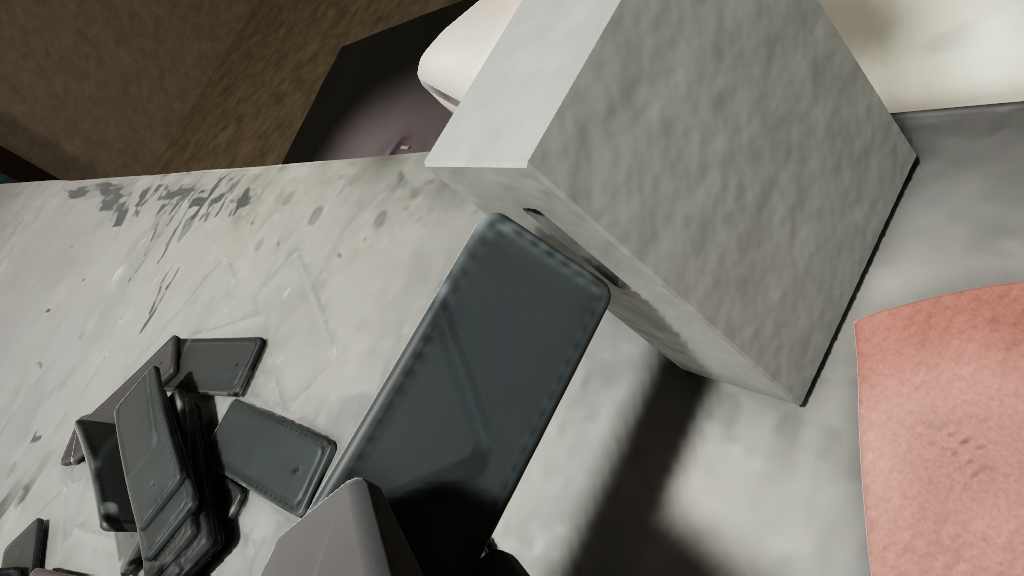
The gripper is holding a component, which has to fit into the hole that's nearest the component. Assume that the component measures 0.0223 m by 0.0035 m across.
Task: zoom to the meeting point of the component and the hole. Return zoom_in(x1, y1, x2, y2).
zoom_in(270, 10, 760, 500)
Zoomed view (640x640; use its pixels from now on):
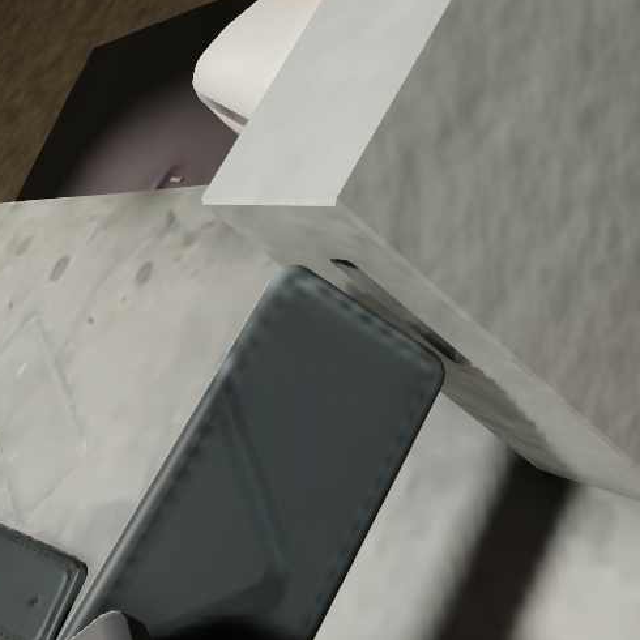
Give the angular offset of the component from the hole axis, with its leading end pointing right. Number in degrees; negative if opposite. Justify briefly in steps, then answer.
Leading end at (369, 311)
30 mm back along its center line: (234, 557)
If it were straight, that would be at (233, 557)
The difference has a component of 1.2 px right
At about 9.78 px/mm, that's 1.2 / 9.78 = 0.1 mm
Its rear end leans asin(0.1 / 30) = 0° that way
Answer: 0
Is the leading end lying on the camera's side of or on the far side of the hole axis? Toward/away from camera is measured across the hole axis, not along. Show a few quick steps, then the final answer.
Leading end at (369, 311), hole at (405, 315)
Gap along the axis ≈ 2.8 mm
Pushed straight in, it lands at (381, 290)
Its miss has a component of 10.6 px towards the camera
Scale that way ≈ 2.44 px/mm
Offset = 10.6 / 2.44 = 4.3 mm
Answer: Camera's side
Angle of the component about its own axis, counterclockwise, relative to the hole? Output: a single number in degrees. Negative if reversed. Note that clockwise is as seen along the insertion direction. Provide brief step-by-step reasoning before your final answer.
Across its leading end, its midline runs from (287, 257) to (447, 363)
Matched to the hole, that would run from (304, 252) to (427, 364)
So it's rolled about 21° counterclockwise
Answer: +21
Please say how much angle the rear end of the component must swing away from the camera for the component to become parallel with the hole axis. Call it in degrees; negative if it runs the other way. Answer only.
+5
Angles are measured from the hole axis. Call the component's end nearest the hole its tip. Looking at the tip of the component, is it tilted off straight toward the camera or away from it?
Away
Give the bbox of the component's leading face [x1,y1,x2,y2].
[287, 255, 450, 364]
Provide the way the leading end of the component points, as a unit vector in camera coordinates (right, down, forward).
[0.47, -0.84, 0.27]
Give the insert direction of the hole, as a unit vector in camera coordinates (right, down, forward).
[0.48, -0.86, 0.18]
